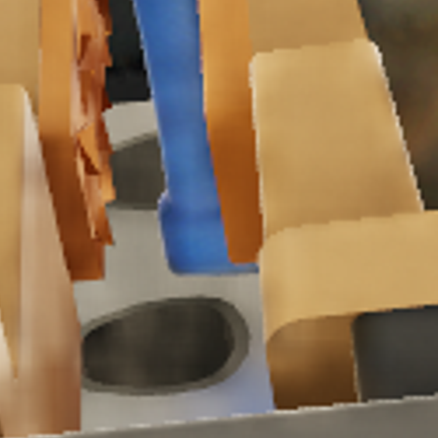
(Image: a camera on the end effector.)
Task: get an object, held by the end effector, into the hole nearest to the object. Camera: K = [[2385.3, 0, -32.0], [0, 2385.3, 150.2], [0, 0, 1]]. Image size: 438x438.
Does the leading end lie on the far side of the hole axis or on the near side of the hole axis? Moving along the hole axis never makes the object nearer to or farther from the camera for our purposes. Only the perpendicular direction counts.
Far side

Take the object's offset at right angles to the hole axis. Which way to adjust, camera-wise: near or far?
Near.

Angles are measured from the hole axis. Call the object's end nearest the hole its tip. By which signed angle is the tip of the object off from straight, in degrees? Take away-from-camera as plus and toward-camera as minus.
+5°
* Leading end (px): (220, 273)
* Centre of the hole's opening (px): (155, 346)
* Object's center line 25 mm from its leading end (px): (177, 40)
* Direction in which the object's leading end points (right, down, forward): [0.20, 0.72, 0.66]
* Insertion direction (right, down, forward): [0.19, 0.78, 0.60]
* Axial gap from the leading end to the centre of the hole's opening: 4.8 mm
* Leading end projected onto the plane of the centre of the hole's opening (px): (228, 318)
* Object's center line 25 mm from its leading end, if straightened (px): (178, 21)
